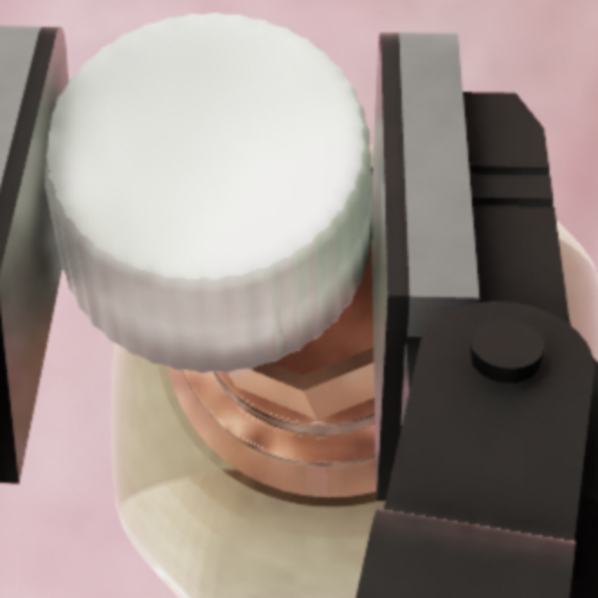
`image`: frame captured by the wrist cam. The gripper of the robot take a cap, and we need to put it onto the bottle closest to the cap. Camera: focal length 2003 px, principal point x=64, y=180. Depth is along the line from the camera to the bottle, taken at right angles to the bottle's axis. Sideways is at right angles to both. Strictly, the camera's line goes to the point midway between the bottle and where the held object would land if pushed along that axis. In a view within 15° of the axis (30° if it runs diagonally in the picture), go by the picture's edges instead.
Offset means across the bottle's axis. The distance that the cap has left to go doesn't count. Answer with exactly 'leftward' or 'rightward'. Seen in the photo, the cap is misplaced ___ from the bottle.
leftward

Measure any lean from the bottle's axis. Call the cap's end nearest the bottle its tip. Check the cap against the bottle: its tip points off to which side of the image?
Left

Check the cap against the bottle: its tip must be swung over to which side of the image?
Right

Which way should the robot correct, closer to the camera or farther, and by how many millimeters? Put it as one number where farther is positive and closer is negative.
-3.1 mm

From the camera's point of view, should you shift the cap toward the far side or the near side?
The near side

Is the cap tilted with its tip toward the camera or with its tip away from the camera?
It's tilted 9° with its tip toward the camera.

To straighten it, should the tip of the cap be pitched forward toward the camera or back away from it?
The tip should be pitched back away from the camera.

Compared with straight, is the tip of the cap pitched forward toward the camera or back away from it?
The tip is pitched forward toward the camera.
